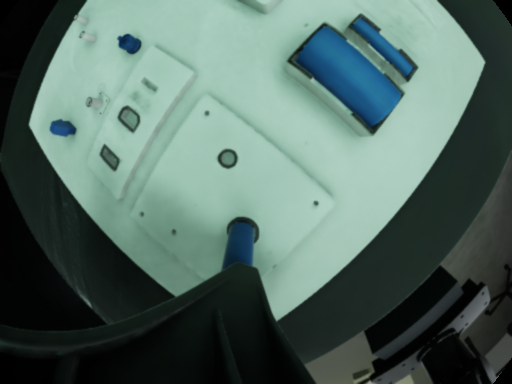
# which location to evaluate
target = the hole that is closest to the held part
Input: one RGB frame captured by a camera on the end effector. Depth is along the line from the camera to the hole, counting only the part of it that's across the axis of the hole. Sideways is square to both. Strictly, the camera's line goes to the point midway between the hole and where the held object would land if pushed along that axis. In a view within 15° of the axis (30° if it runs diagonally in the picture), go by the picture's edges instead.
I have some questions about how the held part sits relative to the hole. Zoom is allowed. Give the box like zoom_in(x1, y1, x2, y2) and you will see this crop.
zoom_in(190, 180, 290, 280)
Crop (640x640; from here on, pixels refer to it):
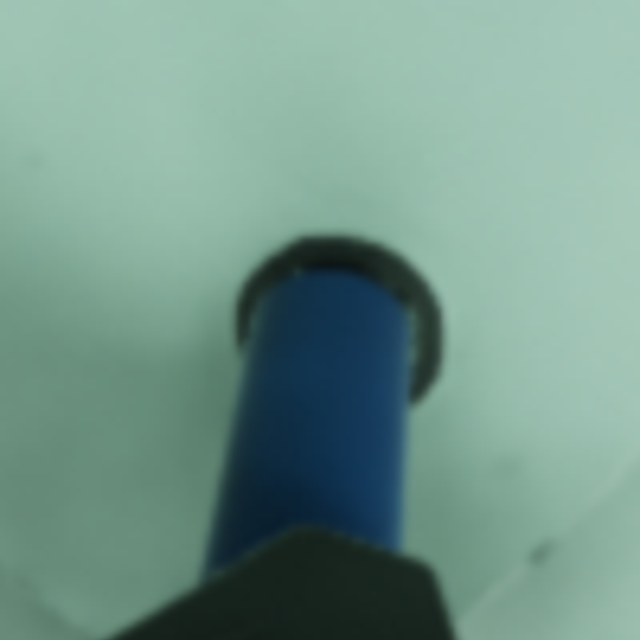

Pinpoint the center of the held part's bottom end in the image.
(331, 329)

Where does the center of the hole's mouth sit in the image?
(340, 334)

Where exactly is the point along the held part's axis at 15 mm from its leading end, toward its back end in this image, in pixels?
(318, 431)

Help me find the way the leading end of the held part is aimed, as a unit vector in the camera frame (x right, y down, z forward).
[0.02, -0.46, 0.89]

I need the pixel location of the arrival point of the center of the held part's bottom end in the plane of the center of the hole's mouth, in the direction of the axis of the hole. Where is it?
(343, 298)

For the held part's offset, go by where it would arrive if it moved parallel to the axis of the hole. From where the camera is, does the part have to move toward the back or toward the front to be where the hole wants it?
back

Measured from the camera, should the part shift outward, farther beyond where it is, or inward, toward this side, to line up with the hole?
Outward

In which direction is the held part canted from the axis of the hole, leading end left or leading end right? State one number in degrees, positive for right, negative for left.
-9

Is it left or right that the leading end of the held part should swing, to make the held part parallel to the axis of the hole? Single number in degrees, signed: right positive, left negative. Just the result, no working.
+9

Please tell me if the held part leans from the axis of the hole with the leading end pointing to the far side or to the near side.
Near side

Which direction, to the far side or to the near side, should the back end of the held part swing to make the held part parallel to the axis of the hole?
Near side
